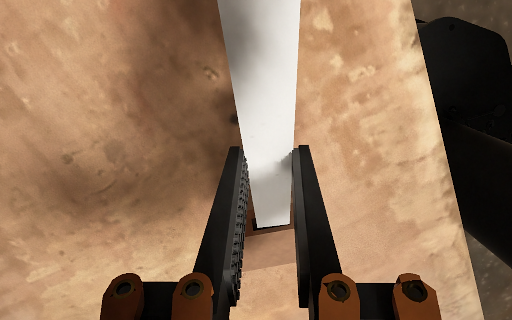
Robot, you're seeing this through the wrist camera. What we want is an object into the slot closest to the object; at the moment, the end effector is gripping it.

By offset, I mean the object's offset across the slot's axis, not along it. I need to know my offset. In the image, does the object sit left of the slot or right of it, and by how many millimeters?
Right of it, 1 mm
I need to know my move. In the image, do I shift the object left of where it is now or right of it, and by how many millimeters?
Left of it, 1 mm
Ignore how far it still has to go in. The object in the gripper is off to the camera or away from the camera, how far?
To the camera, 3 mm.
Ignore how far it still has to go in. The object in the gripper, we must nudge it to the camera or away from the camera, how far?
Away from the camera, 3 mm.
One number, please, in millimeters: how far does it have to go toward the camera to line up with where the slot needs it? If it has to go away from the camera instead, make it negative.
-3 mm
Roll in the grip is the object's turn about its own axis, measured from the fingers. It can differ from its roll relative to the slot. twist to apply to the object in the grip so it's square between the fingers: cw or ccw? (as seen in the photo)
cw
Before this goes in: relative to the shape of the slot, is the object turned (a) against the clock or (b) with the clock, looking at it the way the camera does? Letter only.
b
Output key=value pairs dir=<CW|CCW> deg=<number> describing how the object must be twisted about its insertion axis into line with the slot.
dir=CCW deg=4
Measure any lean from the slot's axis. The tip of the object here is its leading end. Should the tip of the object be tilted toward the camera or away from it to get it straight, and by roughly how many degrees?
Toward the camera, 13°
